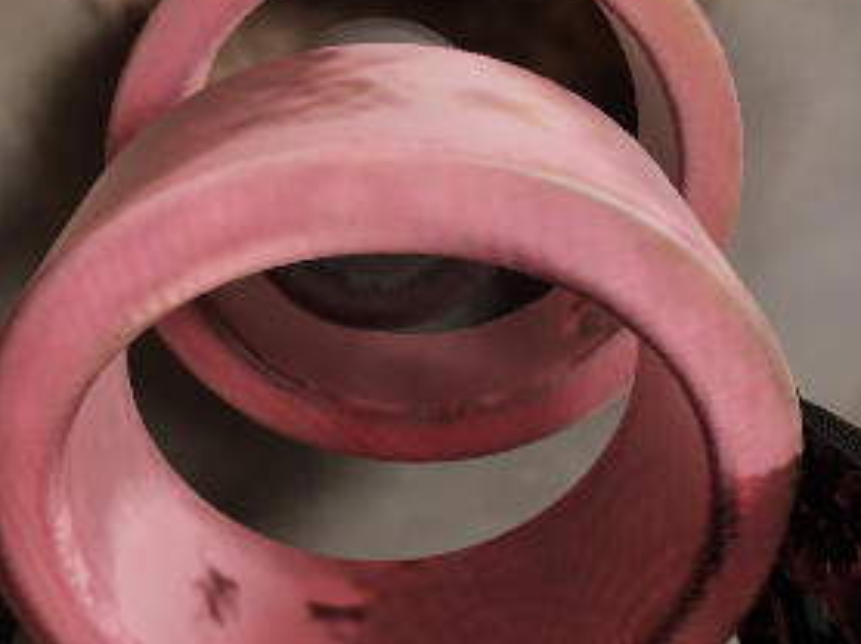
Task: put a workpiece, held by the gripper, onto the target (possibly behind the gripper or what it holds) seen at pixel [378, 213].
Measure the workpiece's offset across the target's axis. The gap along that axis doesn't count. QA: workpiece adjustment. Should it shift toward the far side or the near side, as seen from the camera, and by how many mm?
Near side, 16.5 mm

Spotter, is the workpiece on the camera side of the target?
No

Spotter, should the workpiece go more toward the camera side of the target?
Yes
